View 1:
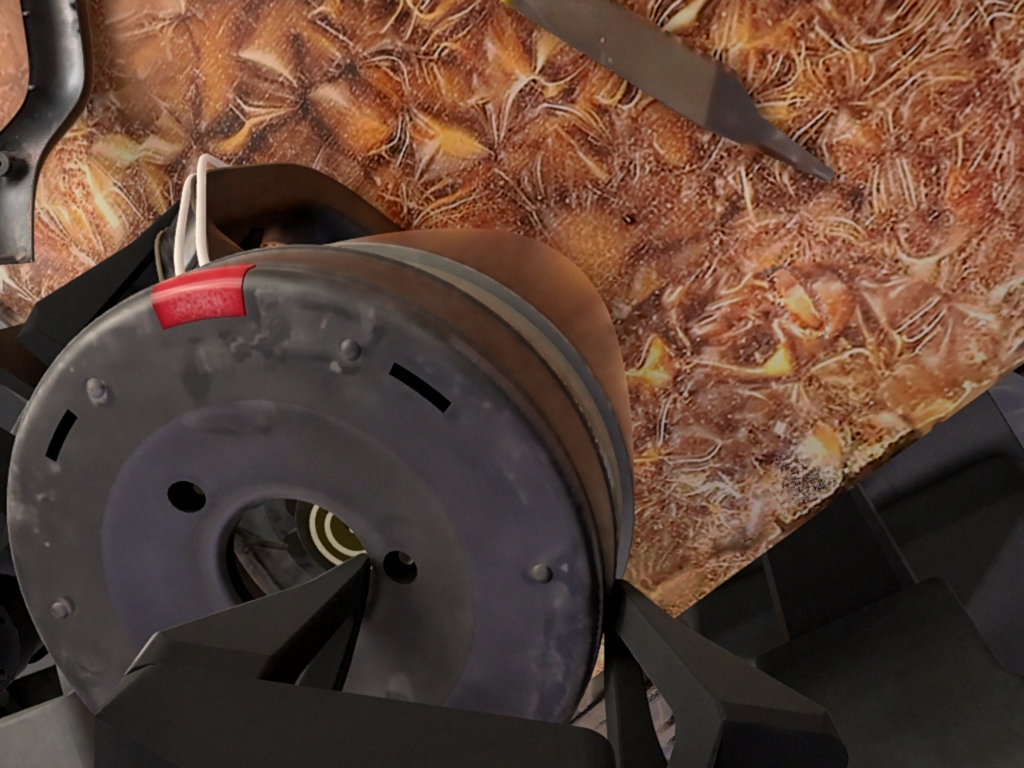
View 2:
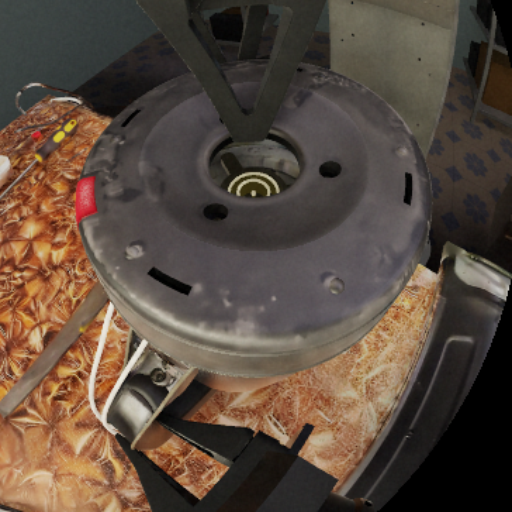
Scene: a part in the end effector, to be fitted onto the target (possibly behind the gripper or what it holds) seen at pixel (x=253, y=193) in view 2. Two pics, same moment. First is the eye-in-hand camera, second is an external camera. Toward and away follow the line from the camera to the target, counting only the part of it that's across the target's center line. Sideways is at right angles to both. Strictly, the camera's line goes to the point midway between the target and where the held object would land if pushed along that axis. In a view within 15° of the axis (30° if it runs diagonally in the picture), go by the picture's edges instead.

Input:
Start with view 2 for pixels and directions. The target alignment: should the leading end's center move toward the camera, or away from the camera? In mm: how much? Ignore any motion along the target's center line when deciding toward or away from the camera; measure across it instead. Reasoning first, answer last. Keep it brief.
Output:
View 2: leading end at (254, 196), target at (253, 193)
View 1: leading end at (332, 530), target at (353, 528)
Let g be the gap along the axis, d the offset away from view 2's camera, and s the offset to the right in view 2
s ≈ 0.5 mm
In view 2 it looks -1.4 mm out along the axis: 0.66 g + 0.75 d = -1.4
In view 1 it looks 3.9 mm out along the axis: 0.57 g - 0.34 d + 0.74 s = 3.9
Solving: g = 3.3 mm, d = -4.8 mm
Answer: Away, 4.8 mm

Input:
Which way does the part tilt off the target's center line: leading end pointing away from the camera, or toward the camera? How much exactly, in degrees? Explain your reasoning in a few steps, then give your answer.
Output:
If it were straight, the part would be seen about 41° from end-on
It's seen about 41° from end-on
Its back end leans 41 - 41 = 0°
Answer: 0 degrees

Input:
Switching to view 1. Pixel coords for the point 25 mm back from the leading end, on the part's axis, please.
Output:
(291, 578)

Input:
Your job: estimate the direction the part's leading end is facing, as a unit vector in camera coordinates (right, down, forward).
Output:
[0.17, -0.28, 0.94]

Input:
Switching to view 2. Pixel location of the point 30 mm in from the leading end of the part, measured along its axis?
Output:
(253, 143)

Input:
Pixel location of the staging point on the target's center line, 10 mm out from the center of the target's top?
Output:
(253, 177)

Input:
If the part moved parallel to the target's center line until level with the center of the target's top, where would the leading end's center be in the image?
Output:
(254, 201)

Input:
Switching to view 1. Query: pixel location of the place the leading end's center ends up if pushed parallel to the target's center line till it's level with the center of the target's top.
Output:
(336, 525)
